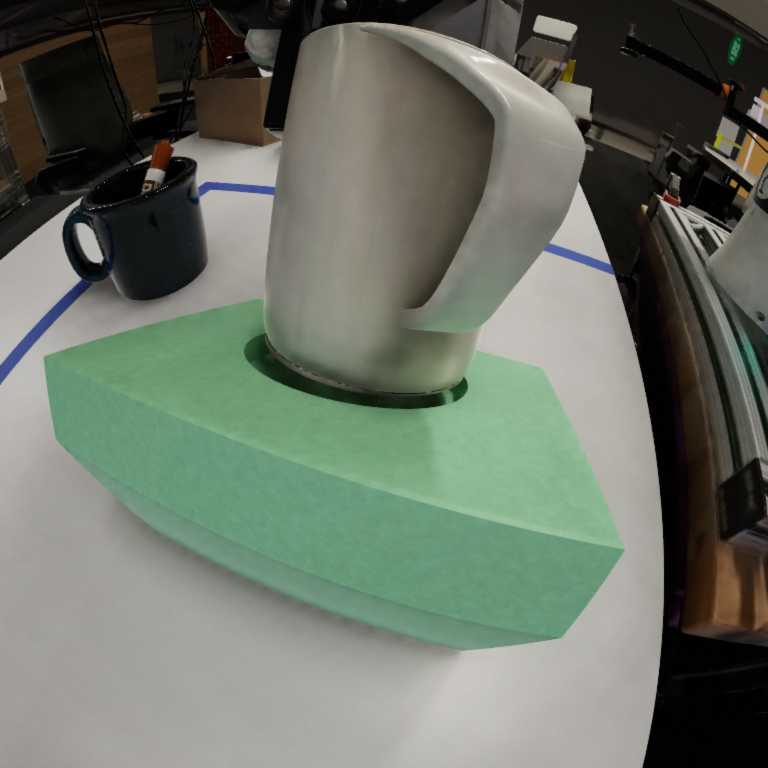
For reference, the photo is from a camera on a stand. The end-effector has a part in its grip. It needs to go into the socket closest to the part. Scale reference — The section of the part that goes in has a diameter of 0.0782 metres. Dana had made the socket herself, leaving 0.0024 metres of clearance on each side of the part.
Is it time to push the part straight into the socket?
No. Tilt the part's back end 7° further from the camera, pivoting on its leading end. Shift the part 2.5 mm to the left and 3.8 mm nearer to the camera. Then slide it straight in.

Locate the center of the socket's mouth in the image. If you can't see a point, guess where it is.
[358, 358]

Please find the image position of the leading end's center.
[367, 345]

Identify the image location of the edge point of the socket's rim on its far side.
[363, 333]

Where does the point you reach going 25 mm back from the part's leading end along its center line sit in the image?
[379, 281]

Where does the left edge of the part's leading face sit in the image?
[269, 328]

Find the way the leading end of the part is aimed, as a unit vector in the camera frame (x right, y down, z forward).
[-0.18, 0.87, 0.45]

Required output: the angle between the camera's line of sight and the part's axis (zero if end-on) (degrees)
68

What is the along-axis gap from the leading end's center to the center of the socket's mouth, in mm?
4.6

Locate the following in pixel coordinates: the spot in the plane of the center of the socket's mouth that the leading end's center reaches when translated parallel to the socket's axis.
[365, 357]
